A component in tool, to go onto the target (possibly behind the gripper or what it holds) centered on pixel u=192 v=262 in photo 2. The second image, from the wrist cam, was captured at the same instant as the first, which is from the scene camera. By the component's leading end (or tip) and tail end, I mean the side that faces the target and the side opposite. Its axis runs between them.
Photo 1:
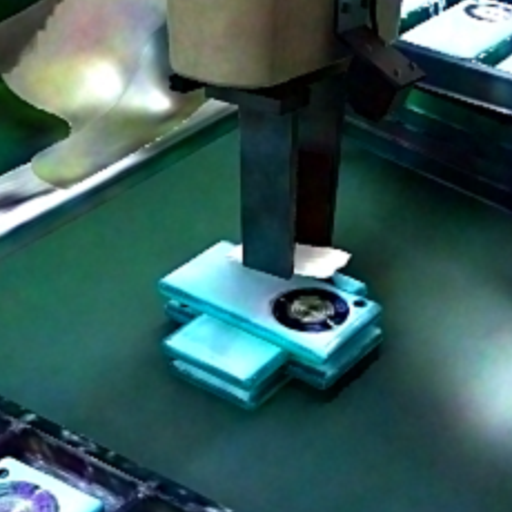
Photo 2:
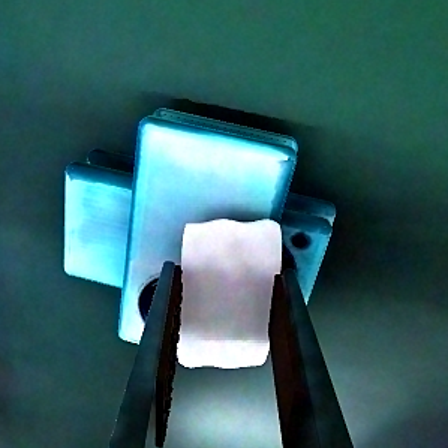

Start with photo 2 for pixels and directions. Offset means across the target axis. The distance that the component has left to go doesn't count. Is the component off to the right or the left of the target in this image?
The right
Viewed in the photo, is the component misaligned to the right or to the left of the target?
Right
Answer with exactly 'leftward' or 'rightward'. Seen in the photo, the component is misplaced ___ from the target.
rightward
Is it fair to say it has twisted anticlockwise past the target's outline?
Yes
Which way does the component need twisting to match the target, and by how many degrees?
Clockwise, 6°
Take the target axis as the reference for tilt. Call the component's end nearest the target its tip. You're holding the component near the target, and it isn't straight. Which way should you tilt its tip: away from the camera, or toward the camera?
toward
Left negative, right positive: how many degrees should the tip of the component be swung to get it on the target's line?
7°
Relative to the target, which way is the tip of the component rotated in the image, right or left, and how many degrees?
Left, 7 degrees
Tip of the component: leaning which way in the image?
Left
